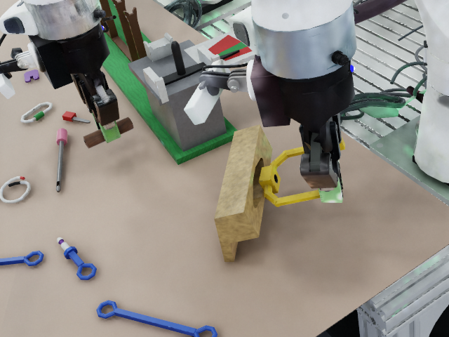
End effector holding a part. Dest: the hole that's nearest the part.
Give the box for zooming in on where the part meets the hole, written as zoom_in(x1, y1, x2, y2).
zoom_in(220, 130, 380, 290)
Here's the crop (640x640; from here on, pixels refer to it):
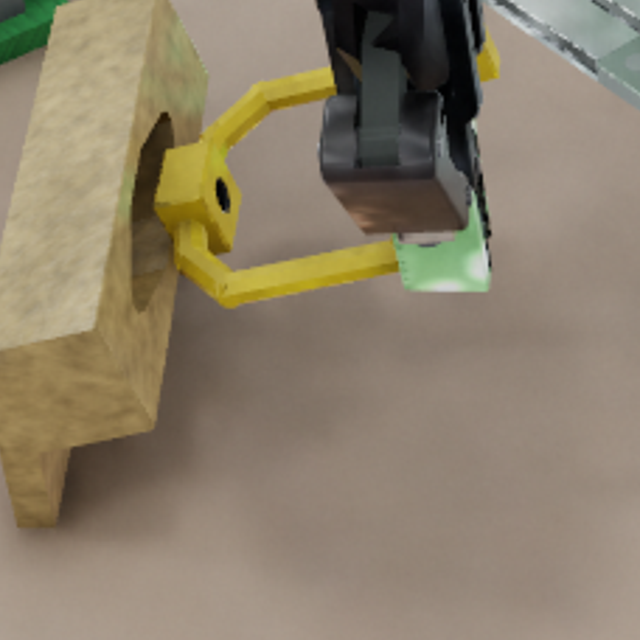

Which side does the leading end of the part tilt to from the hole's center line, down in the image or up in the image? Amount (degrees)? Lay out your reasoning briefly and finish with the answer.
Leading end at [173, 206]
50 mm back along its center line: [330, 171]
If it were straight, that would be at [330, 168]
The difference has a component of 3.3 px down in the image
At about 3.44 px/mm, that's 3.3 / 3.44 = 1.0 mm
Its back end leans asin(1.0 / 50) = 1° that way, so its leading end points up in the image
Answer: 1° up

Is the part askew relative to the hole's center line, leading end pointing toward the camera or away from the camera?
away
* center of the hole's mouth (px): [153, 208]
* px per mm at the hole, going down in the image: 3.4
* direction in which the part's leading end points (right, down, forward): [-0.88, 0.21, 0.42]
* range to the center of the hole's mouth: 75.7 cm

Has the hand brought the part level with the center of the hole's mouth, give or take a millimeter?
yes
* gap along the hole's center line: 1.0 mm
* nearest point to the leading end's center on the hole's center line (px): [156, 207]
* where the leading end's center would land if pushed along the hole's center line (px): [170, 206]
